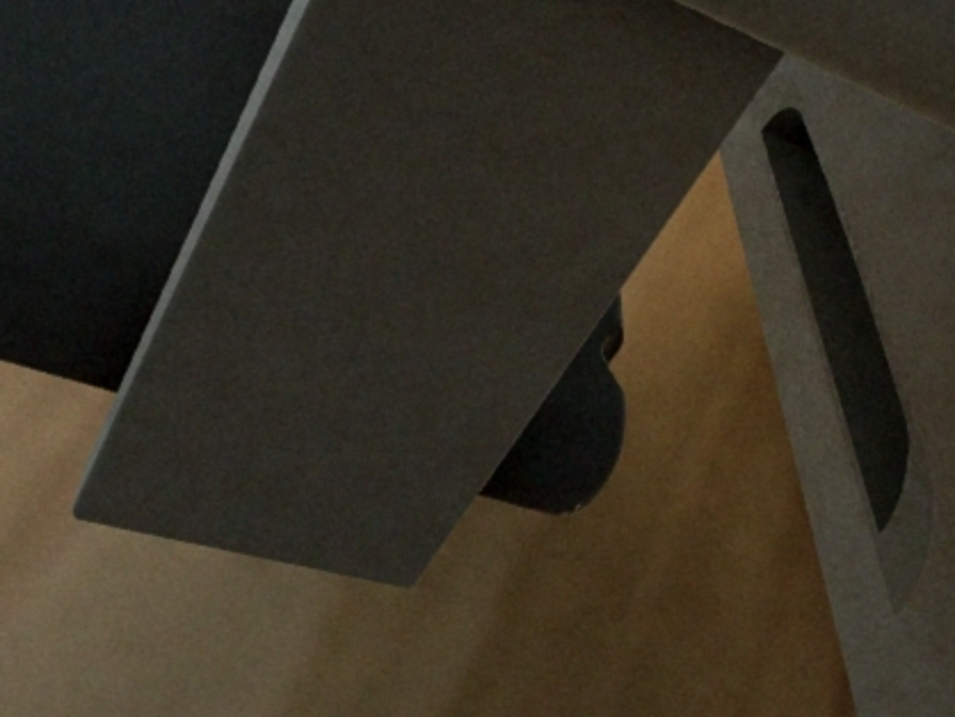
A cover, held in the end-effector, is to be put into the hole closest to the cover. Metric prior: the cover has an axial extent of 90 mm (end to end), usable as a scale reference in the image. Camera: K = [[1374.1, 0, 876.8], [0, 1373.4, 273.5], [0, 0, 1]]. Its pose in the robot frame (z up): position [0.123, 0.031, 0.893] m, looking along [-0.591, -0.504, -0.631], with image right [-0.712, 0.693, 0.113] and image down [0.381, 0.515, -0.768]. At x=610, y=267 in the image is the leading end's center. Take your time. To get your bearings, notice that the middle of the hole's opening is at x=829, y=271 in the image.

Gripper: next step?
Tilt the cover's tail end 3 degrees down in the image, pivoting on its leading end. Move the cover 7 mm up in the image and 3 mm towards the camera. Then guide it straight in.
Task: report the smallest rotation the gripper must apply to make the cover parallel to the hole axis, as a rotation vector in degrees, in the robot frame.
[2, 3, 0]
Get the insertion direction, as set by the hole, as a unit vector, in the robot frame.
[-0.75, 0.48, -0.45]
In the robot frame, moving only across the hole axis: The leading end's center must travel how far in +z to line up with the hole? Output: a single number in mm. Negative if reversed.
7
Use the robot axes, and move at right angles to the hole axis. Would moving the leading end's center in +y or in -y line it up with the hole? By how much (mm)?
+y, 1 mm
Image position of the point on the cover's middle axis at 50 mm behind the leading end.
x=69, y=55
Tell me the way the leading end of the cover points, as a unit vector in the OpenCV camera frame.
[0.79, 0.35, 0.51]
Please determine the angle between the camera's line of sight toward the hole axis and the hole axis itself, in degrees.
63 degrees
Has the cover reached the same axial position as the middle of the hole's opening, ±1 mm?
No
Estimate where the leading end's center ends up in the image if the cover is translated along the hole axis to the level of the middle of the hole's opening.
x=793, y=328
